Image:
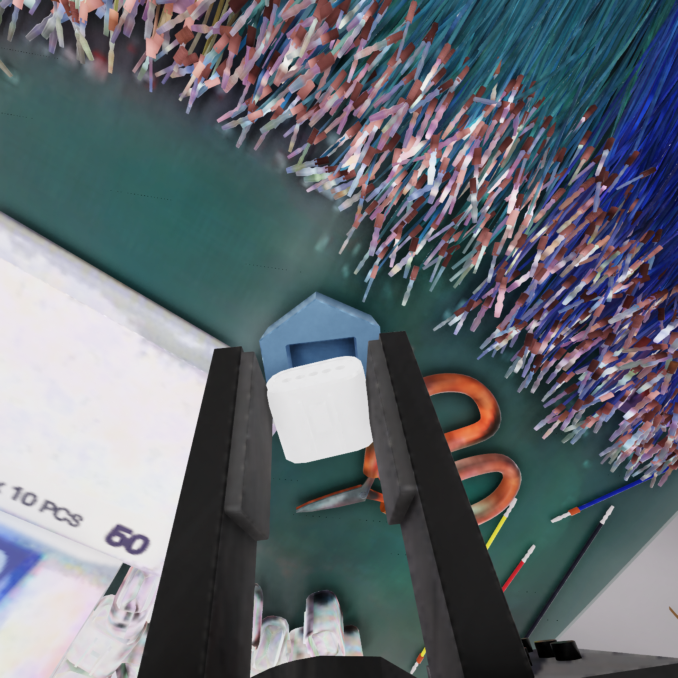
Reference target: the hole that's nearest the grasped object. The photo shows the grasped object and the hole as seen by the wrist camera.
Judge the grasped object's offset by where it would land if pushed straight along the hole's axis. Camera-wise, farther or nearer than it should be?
Nearer
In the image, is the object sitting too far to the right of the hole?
No
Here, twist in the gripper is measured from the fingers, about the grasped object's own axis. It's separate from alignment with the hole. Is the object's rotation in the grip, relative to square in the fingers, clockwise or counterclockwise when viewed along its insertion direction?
Counterclockwise
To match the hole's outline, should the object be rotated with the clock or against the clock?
with
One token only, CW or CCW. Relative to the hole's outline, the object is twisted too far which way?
CCW
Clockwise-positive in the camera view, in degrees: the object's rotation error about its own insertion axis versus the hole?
-7°
